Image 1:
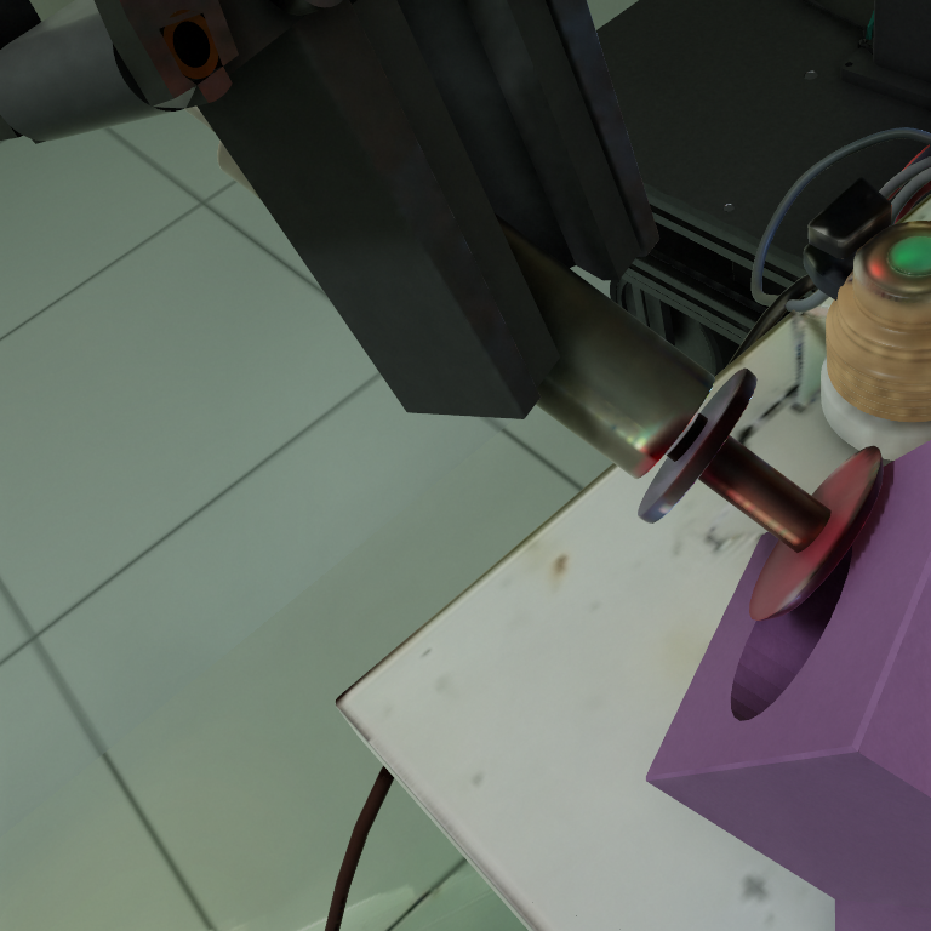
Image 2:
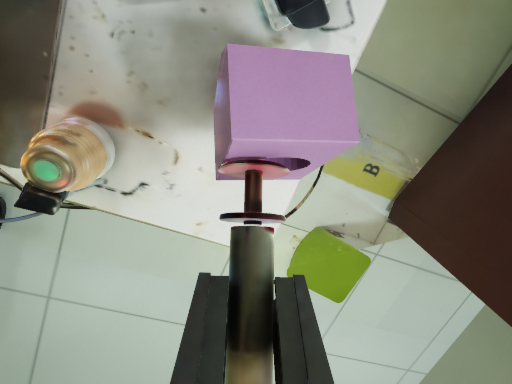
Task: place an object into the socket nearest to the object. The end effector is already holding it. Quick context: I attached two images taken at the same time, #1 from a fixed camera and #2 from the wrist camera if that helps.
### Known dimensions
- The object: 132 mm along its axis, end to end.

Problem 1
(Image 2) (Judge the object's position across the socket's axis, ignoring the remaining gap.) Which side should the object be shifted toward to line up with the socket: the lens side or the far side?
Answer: the far side
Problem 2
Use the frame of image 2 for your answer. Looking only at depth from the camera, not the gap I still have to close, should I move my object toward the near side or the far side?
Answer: Toward the far side.
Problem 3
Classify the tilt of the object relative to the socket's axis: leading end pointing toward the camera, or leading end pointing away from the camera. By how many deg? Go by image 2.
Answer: away, 1.7°
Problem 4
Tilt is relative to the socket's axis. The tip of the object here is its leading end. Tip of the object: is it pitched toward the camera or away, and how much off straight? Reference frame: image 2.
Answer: Away, 1.7°
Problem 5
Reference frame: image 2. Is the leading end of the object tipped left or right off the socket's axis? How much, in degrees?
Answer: right, 4.6°
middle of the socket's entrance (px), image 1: x=789, y=621
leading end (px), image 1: x=825, y=540
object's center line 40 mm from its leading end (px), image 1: x=614, y=383
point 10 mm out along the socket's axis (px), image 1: x=734, y=586
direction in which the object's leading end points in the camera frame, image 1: [0.80, 0.60, -0.02]
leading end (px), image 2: x=254, y=166
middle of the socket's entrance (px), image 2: x=275, y=165
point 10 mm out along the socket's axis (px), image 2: x=277, y=185
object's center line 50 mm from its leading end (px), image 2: x=251, y=277
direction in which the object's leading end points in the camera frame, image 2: [0.02, -0.98, 0.20]
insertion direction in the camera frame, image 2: [-0.06, -0.98, 0.17]
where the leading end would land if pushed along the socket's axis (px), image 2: x=253, y=162
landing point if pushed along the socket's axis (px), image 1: x=836, y=547
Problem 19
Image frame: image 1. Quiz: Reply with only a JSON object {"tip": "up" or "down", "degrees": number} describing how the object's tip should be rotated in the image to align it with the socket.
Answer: {"tip": "up", "degrees": 4.6}
